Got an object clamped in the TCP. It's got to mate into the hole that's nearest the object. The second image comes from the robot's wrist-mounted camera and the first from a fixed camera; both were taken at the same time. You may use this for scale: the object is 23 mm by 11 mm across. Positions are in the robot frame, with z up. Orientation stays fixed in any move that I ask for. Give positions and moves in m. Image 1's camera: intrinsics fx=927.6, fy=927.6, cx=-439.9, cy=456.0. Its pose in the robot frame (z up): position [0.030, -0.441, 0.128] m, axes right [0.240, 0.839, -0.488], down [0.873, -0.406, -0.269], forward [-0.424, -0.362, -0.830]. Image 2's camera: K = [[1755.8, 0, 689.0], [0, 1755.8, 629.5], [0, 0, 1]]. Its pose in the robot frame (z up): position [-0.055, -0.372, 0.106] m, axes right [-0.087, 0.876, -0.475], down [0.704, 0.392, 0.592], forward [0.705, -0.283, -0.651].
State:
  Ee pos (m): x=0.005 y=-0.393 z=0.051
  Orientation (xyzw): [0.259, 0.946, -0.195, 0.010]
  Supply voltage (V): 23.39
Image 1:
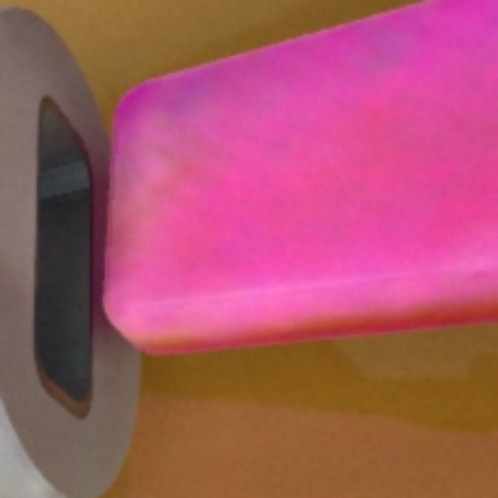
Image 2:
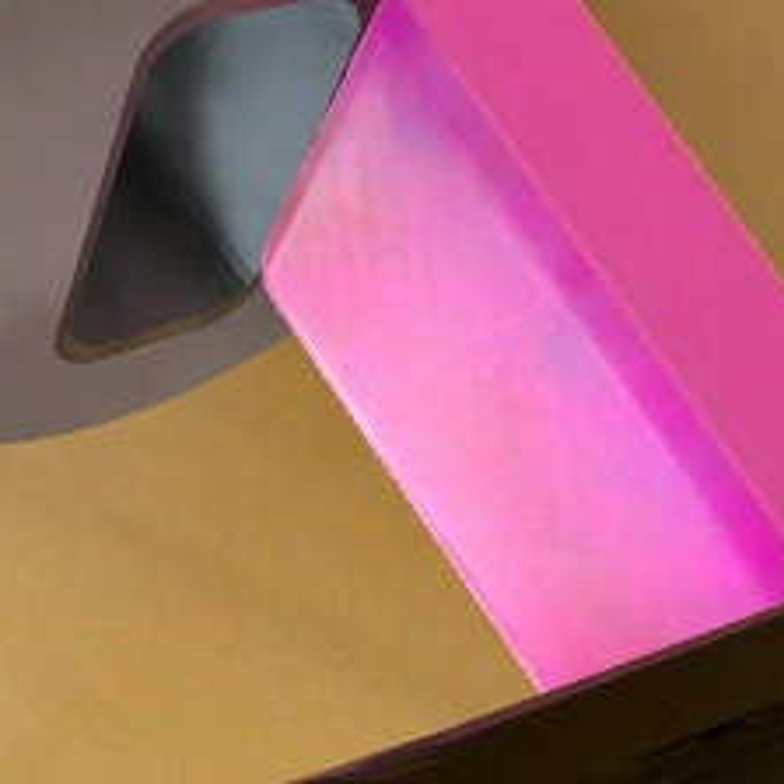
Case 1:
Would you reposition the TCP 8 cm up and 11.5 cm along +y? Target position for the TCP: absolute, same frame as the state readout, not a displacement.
x=0.005 y=-0.278 z=0.131
